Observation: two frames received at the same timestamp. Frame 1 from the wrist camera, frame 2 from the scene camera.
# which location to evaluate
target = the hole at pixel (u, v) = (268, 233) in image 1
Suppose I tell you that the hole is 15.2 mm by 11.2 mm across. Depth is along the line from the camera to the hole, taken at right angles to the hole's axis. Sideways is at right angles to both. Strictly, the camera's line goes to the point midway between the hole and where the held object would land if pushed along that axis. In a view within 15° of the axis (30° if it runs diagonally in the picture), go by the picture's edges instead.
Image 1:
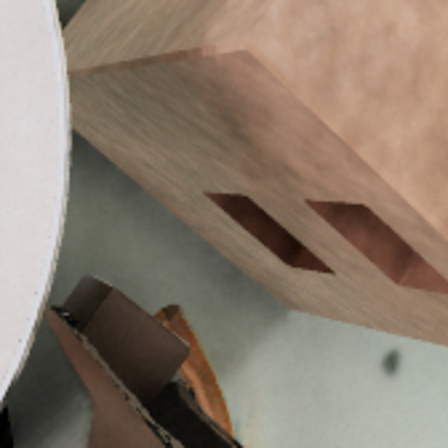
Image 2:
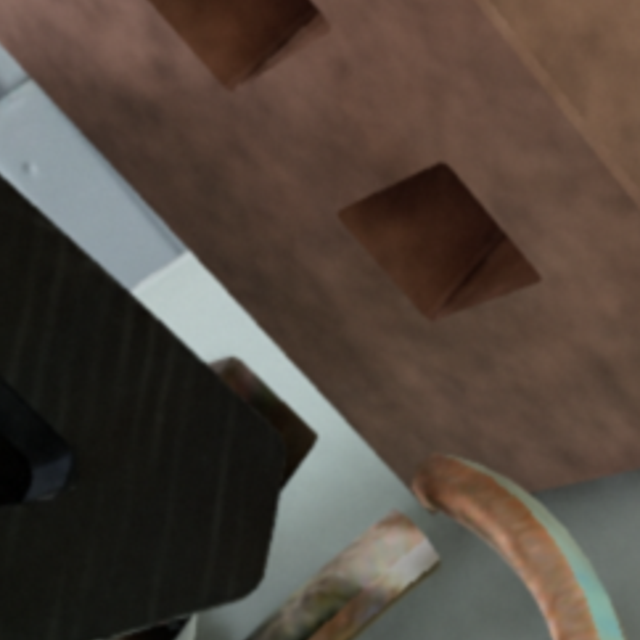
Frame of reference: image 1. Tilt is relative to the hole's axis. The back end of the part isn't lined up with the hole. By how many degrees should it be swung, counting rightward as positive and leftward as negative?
+2°
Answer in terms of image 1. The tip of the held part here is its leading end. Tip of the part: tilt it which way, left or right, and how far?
2° to the left
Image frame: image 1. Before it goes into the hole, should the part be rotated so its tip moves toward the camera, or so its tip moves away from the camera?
It should be rotated so its tip moves away from the camera.
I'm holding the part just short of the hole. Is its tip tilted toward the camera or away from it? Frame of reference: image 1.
Toward the camera.
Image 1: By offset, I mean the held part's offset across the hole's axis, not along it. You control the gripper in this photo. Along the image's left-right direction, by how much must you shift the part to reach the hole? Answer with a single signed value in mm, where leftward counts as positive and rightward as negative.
-7.0 mm
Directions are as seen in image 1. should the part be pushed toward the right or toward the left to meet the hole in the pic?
toward the right
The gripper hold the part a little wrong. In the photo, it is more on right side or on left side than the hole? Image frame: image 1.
Left side
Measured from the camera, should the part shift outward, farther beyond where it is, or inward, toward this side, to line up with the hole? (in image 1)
Outward
